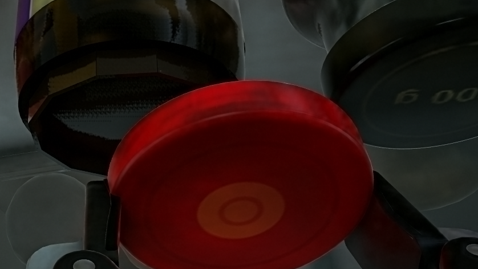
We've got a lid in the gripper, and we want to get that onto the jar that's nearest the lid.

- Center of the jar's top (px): (131, 132)
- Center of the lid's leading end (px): (233, 178)
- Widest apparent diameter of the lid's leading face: 258 px
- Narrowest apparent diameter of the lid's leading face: 171 px
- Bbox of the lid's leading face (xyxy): [107, 78, 362, 254]
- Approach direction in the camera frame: [-0.02, -0.85, 0.53]

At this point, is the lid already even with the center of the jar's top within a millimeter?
No
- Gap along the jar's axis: 1.88 cm
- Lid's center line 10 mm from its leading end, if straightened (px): (238, 214)
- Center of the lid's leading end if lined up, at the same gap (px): (133, 193)

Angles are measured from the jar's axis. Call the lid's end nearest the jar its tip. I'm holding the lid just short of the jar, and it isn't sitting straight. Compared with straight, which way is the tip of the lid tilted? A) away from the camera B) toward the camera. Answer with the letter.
A

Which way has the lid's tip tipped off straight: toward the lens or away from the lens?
Away from the lens, by 16°.

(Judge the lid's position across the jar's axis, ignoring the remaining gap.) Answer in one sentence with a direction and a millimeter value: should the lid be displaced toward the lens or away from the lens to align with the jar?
It should be displaced 4.9 mm away from the lens.

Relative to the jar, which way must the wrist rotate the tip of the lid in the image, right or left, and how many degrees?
Right, 3 degrees

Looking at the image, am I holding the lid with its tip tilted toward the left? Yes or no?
Yes
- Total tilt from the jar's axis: 16°
